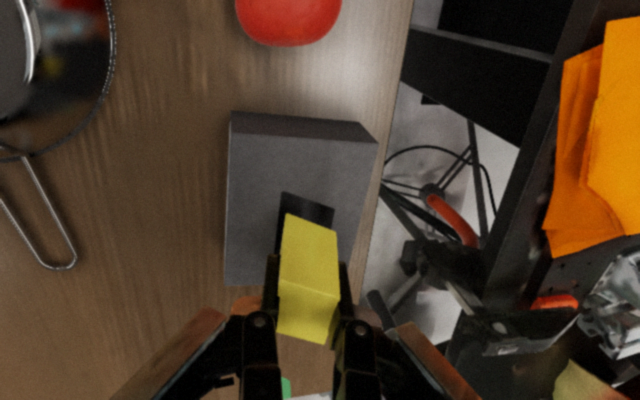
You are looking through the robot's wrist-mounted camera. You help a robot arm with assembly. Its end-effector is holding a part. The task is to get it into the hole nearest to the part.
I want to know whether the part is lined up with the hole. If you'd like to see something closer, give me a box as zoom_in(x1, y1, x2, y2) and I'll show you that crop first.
zoom_in(190, 120, 390, 320)
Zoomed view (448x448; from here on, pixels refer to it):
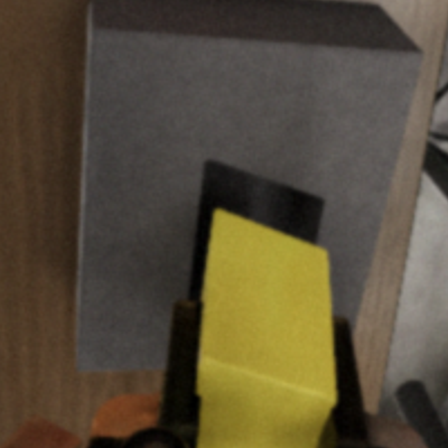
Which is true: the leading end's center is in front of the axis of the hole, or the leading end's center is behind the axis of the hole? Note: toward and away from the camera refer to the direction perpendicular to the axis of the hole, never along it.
behind
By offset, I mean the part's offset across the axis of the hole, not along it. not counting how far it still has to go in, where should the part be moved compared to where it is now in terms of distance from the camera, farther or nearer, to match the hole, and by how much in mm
nearer, 5.1 mm
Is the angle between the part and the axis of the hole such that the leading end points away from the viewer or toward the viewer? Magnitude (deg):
toward, 7.0 degrees
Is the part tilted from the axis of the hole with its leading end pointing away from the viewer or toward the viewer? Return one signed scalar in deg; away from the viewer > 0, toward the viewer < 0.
-7.0
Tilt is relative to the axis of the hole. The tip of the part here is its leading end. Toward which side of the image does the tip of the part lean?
Right
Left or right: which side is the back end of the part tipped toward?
Left
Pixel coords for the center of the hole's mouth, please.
(254, 254)
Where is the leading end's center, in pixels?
(260, 287)
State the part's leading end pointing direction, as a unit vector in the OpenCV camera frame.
[-0.01, -0.65, 0.76]
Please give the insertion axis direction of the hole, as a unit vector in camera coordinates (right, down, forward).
[-0.21, -0.50, 0.84]
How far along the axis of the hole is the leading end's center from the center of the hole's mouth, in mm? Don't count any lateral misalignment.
6.2 mm
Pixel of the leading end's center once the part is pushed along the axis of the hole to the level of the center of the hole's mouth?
(255, 271)
